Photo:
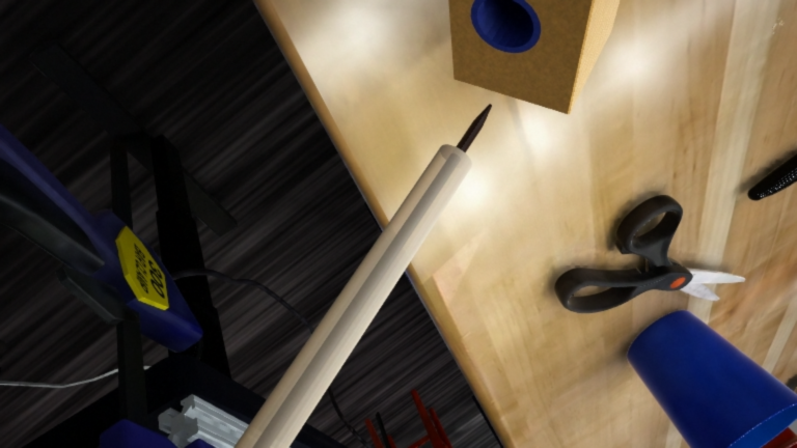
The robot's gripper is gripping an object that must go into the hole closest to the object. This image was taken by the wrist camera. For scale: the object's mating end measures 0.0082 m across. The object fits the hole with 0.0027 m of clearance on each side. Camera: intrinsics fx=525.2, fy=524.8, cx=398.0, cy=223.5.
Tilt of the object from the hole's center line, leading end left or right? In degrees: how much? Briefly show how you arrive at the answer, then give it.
Leading end at [490, 105]
50 mm back along its center line: [370, 283]
If it were straight, that would be at [383, 289]
The difference has a component of 13.8 px left
At about 5.04 px/mm, that's 13.8 / 5.04 = 2.7 mm
Its rear end leans asin(2.7 / 50) = 3° that way, so its leading end points right
Final answer: right, 3°
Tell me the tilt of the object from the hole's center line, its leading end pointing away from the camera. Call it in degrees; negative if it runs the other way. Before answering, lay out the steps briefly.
Leading end at [490, 105]
50 mm back along its center line: [370, 283]
If it were straight, that would be at [383, 289]
The difference has a component of 2.2 px away from the camera
At about 1.19 px/mm, that's 2.2 / 1.19 = 1.8 mm
Its rear end leans asin(1.8 / 50) = 2° that way, so its leading end points towards the camera
Final answer: -2
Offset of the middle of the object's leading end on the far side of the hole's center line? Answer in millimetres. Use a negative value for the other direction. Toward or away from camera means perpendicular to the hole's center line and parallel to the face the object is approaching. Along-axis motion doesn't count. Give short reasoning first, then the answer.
Leading end at [490, 105], hole at [504, 23]
Gap along the axis ≈ 14.5 mm
Pushed straight in, it lands at [516, 61]
Its miss has a component of 27.1 px away from the camera
Scale that way ≈ 3.15 px/mm
Offset = 27.1 / 3.15 = 8.6 mm
Final answer: 8.6
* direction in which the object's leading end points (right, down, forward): [0.53, -0.78, 0.31]
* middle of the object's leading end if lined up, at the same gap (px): [477, 68]
